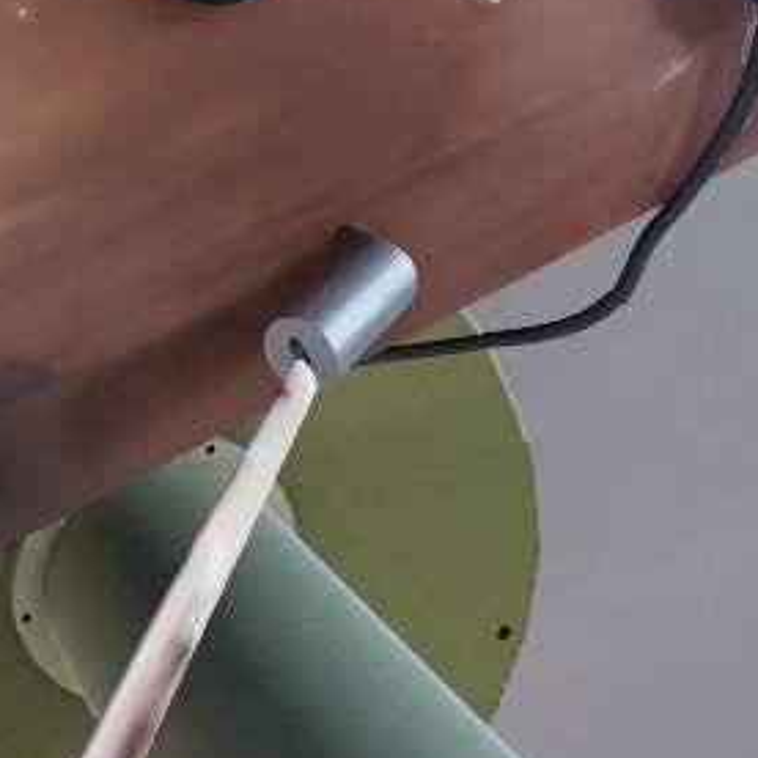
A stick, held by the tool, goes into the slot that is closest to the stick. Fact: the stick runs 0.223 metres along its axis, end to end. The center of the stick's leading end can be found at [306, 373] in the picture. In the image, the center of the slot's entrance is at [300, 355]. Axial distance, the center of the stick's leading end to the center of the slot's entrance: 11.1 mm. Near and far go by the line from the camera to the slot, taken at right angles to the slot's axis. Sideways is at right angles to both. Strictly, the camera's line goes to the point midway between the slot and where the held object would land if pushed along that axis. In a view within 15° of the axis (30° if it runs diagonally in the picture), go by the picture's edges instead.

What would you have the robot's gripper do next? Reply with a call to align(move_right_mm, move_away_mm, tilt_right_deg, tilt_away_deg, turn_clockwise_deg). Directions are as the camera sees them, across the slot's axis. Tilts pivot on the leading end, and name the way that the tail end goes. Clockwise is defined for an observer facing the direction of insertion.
align(-4.1, 7.7, -9, 16, 0)
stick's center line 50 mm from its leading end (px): [253, 483]
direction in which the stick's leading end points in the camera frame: [0.23, -0.48, 0.85]
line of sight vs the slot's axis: 43.1°
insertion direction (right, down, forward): [0.50, -0.53, 0.69]
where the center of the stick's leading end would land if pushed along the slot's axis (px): [329, 350]
